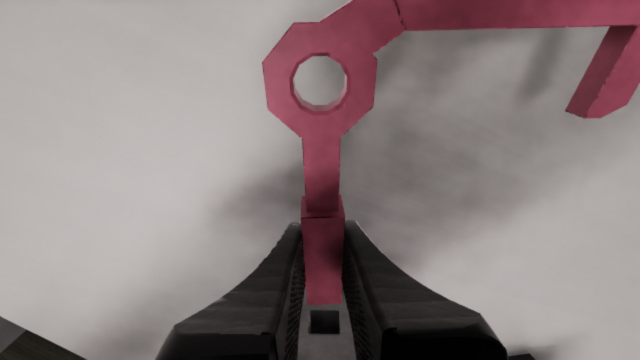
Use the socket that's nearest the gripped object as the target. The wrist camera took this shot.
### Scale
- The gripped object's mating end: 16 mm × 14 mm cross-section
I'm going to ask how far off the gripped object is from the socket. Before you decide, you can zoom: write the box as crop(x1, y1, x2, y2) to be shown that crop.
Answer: crop(200, 120, 440, 360)
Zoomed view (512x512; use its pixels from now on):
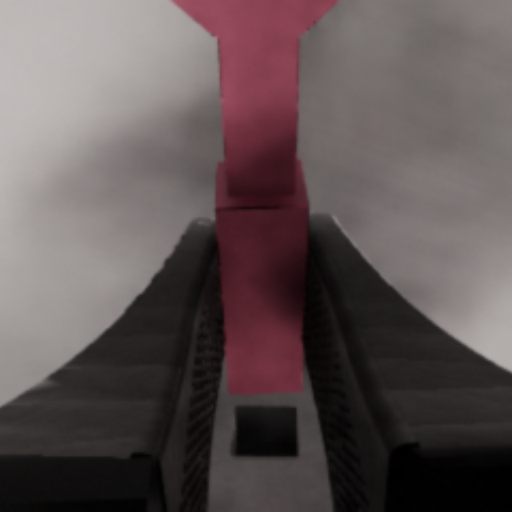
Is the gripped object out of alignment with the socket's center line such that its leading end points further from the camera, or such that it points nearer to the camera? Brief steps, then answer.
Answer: If it were straight, the gripped object would be seen about 44° from end-on
It's seen about 36° from end-on
Its back end leans 44 - 36 = 8° nearer to the camera, so its leading end points further from the camera
So: Further
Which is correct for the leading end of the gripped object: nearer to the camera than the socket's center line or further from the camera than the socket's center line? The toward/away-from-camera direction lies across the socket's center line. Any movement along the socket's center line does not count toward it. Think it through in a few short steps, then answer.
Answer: Leading end at [264, 366], socket at [264, 430]
Gap along the axis ≈ 29.7 mm
Pushed straight in, it lands at [266, 456]
Its miss has a component of 26.8 px nearer to the camera
Scale that way ≈ 3.56 px/mm
Offset = 26.8 / 3.56 = 7.5 mm
So: Nearer
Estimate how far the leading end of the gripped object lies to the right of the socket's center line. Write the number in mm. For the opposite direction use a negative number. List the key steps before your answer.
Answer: Leading end at [264, 366], socket at [264, 430]
Gap along the axis ≈ 29.7 mm
Pushed straight in, it lands at [266, 456]
Its miss has a component of 1.1 px to the right
Scale that way ≈ 3.97 px/mm
Offset = 1.1 / 3.97 = 0.3 mm
So: 0.3
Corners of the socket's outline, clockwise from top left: [234, 405], [296, 406], [298, 456], [230, 455]
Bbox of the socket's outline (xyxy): [230, 405, 298, 456]
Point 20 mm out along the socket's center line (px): [263, 372]
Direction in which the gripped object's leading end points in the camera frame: [0.02, 0.85, 0.53]
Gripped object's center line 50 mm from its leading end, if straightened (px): [258, 169]
